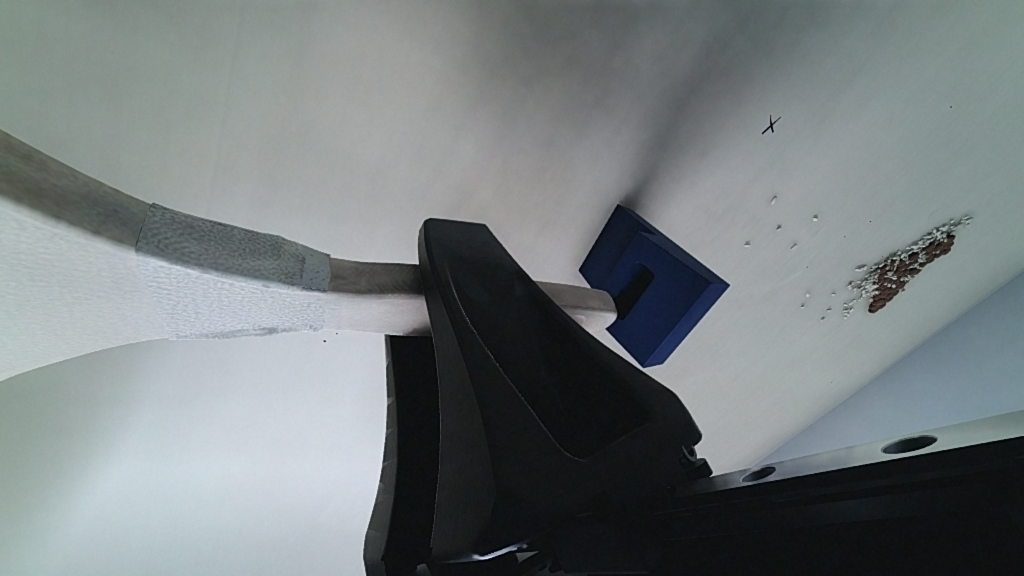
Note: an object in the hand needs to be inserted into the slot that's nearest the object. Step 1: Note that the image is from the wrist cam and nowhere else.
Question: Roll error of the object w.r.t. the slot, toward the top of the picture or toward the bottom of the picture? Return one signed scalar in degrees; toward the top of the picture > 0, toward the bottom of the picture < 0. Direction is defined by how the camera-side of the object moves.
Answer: -20.0
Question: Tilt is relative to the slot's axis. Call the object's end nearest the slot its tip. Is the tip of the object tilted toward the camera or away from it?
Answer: toward
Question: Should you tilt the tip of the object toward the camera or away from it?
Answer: away
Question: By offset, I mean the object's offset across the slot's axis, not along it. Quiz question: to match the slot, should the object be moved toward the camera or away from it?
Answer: Toward it
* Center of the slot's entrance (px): (628,291)
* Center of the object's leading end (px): (603,317)
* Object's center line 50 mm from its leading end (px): (500,308)
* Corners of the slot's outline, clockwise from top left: (636,259), (656,274), (621,322), (604,306)
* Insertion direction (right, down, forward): [0.78, 0.03, 0.63]
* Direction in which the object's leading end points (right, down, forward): [0.81, 0.11, 0.58]
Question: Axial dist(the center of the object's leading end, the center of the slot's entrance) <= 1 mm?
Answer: No
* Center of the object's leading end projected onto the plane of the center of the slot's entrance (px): (621,316)
